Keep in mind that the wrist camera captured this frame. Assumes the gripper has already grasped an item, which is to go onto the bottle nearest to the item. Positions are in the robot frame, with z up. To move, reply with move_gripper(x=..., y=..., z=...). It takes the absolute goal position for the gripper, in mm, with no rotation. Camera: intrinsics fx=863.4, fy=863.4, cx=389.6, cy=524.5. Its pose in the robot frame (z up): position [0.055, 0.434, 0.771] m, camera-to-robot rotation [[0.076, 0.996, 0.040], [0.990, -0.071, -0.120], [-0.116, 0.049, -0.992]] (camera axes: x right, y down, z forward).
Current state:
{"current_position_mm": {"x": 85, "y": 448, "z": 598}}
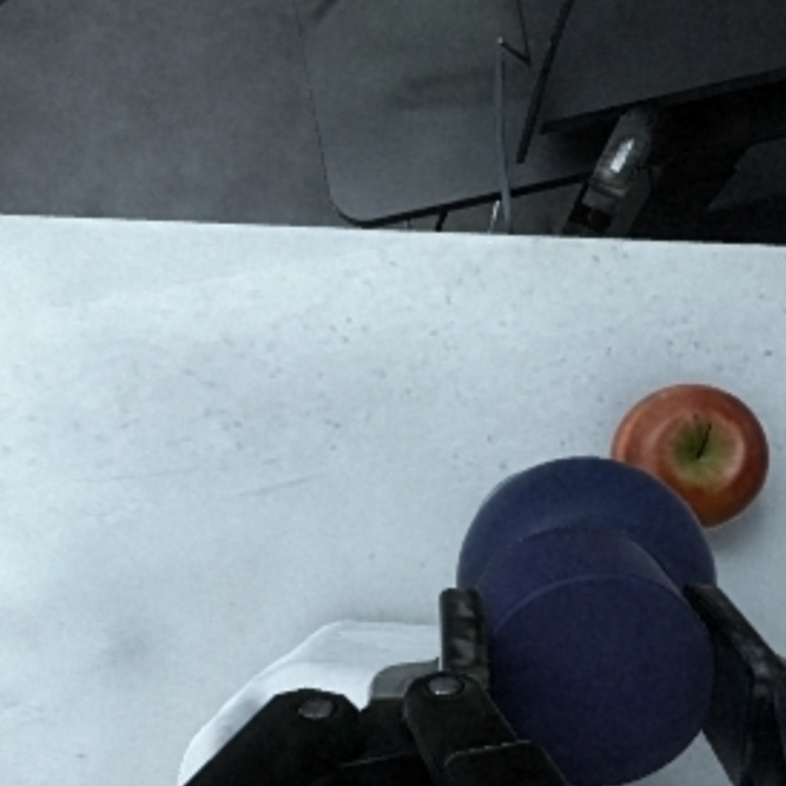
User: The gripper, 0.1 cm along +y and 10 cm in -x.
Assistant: move_gripper(x=-15, y=449, z=598)
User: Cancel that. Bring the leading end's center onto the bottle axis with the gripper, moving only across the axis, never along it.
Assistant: move_gripper(x=86, y=458, z=598)
